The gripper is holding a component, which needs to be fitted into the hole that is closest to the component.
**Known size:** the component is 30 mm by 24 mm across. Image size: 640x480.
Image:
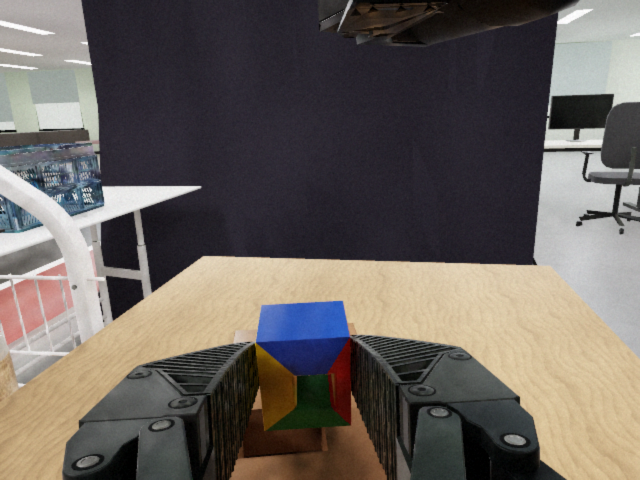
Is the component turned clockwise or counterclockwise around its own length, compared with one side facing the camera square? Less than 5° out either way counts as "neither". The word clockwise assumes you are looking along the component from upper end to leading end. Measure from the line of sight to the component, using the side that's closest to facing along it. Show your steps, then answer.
Across its leading end, its midline runs from [266, 407] to [347, 402]
Square to the camera, that would run from [266, 407] to [347, 401]
So it's rolled about 1° clockwise
So: neither
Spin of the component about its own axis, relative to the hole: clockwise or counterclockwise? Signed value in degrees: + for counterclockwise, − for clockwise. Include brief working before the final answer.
Across its leading end, its midline runs from [266, 407] to [347, 402]
Matched to the hole, that would run from [266, 408] to [347, 400]
So it's rolled about 3° clockwise
So: -3
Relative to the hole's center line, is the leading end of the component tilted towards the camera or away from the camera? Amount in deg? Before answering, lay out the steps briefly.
If it were straight, the component would be seen about 54° from end-on
It's seen about 49° from end-on
Its upper end leans 54 - 49 = 5° towards the camera, so its leading end points away from the camera
So: Away, 5°
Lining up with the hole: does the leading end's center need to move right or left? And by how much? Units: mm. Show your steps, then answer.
Leading end at [307, 404], hole at [281, 429]
Gap along the axis ≈ 8.7 mm
Pushed straight in, it lands at [308, 424]
Its miss has a component of 27.4 px right
Scale that way ≈ 2.7 px/mm
Offset = 27.4 / 2.7 = 10.1 mm
So: Left, 10.1 mm
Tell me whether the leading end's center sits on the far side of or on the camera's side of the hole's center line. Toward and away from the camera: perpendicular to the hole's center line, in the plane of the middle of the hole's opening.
Far side
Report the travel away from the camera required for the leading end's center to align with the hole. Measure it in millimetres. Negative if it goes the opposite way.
-1.4
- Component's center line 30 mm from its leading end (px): [303, 334]
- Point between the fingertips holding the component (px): [304, 351]
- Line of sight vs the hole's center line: 52°
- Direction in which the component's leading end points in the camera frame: [0.04, 0.93, 0.36]
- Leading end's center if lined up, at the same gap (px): [279, 409]
